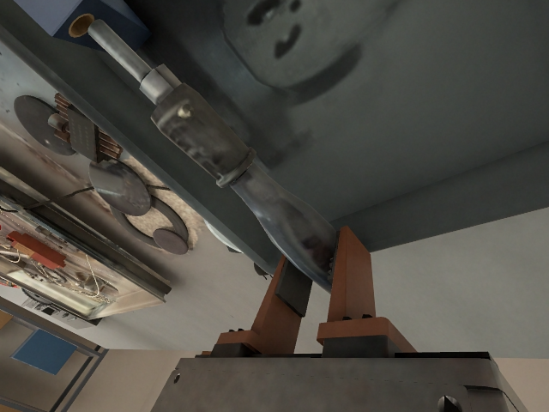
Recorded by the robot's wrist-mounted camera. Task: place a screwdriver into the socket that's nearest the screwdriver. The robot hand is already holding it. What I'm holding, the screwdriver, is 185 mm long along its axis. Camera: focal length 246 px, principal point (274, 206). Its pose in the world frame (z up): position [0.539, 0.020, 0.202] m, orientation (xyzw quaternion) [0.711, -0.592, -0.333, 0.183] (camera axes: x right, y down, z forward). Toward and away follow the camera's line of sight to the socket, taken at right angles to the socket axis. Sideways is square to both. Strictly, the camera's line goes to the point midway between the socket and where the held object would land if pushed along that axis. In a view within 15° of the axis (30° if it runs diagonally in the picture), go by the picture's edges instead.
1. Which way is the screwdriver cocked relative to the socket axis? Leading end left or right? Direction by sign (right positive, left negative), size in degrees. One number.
-1.2
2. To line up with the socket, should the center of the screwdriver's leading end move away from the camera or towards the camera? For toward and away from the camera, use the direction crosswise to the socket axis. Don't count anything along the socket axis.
towards
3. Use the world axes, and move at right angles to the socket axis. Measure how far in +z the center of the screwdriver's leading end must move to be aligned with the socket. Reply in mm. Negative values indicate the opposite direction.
+5.1
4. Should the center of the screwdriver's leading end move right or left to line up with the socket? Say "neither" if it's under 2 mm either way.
left
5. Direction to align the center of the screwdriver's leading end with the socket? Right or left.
left
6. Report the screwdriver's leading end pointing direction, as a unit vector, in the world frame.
[0.70, 0.72, 0.02]
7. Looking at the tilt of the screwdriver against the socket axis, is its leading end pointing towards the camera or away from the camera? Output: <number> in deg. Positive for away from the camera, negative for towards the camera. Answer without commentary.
-0.2
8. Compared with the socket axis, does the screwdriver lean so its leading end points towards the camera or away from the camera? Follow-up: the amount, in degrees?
0.2 degrees towards
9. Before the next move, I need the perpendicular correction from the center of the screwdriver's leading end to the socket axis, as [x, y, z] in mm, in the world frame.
[0.1, -0.1, 5.1]
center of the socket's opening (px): (81, 25)
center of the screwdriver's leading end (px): (94, 26)
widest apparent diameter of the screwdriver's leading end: 19 px
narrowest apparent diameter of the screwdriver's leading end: 11 px
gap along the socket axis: 0.7 mm
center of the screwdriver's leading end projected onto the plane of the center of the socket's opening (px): (92, 24)
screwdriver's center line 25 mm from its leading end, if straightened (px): (147, 82)
